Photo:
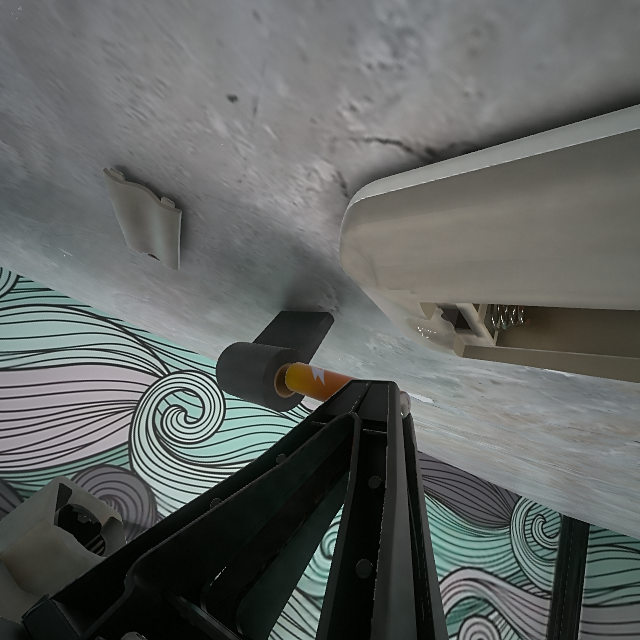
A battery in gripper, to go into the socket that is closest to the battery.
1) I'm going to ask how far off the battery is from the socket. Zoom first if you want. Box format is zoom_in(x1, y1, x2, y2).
zoom_in(250, 300, 380, 430)
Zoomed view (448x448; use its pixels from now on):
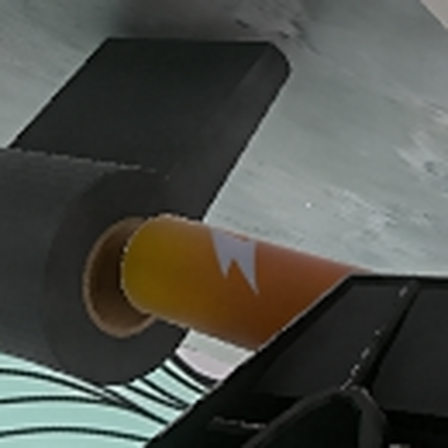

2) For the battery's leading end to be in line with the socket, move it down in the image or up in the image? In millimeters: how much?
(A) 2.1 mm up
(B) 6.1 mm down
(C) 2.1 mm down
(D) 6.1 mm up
C

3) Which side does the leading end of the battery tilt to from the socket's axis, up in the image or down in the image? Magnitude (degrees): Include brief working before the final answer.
Leading end at (154, 262)
20 mm back along its center line: (300, 309)
If it were straight, that would be at (299, 295)
The difference has a component of 13.1 px down in the image
At about 11.1 px/mm, that's 13.1 / 11.1 = 1.2 mm
Its tail end leans asin(1.2 / 20) = 3° that way, so its leading end points up in the image
Final answer: 3 degrees up

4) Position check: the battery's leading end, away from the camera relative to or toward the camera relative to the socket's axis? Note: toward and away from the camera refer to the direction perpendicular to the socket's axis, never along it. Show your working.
Leading end at (154, 262), socket at (130, 277)
Gap along the axis ≈ 6.1 mm
Pushed straight in, it lands at (116, 253)
Its miss has a component of 18.7 px toward the camera
Scale that way ≈ 6.99 px/mm
Offset = 18.7 / 6.99 = 2.7 mm
Final answer: toward
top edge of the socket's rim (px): (143, 225)
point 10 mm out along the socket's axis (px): (193, 292)
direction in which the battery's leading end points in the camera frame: [-0.72, -0.10, 0.69]
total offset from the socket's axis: 3.4 mm
